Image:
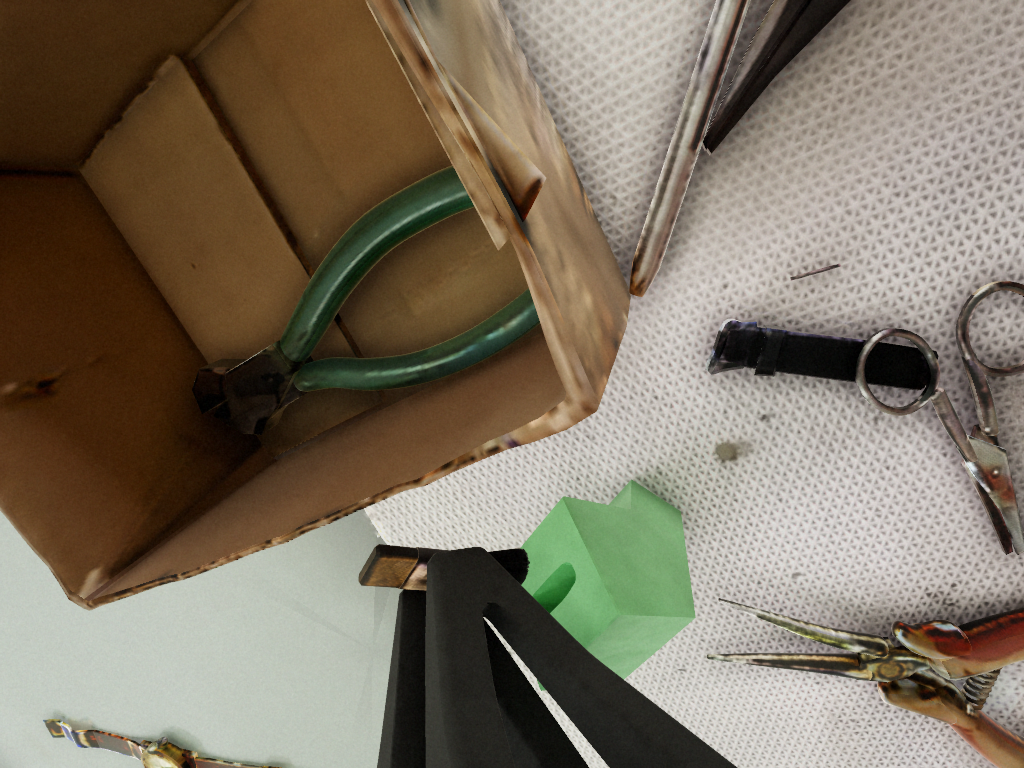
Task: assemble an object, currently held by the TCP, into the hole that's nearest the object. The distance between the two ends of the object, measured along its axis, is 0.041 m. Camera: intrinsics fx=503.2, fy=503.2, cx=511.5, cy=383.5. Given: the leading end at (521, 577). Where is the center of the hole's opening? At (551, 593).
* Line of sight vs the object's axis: 56°
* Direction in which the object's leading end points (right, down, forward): [0.84, 0.25, 0.49]
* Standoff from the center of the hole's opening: 16.3 mm
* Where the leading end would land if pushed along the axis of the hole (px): (568, 581)
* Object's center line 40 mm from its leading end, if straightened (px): (374, 565)
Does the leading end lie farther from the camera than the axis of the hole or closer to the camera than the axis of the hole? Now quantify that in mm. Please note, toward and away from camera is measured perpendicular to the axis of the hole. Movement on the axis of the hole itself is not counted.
Closer, 7.0 mm
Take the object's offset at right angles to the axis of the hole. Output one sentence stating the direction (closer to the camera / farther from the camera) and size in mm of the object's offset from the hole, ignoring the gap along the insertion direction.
The object is 7.0 mm closer to the camera.
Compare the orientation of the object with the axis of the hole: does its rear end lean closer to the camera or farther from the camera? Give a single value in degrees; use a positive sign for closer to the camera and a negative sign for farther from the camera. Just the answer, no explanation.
-3
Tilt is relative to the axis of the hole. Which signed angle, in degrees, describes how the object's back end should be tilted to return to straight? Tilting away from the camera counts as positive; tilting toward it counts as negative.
-3°
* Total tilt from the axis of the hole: 3°
